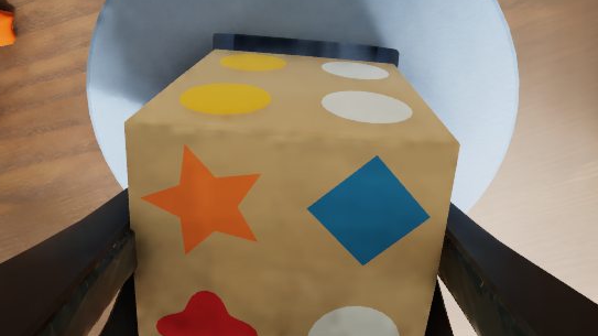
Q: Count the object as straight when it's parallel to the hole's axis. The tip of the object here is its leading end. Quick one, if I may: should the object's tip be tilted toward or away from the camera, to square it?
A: Toward
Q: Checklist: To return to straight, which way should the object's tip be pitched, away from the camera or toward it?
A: The tip should be pitched 6° toward the camera.
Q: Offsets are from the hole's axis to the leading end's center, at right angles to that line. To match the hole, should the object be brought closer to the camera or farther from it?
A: Closer
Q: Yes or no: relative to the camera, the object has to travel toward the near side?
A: Yes
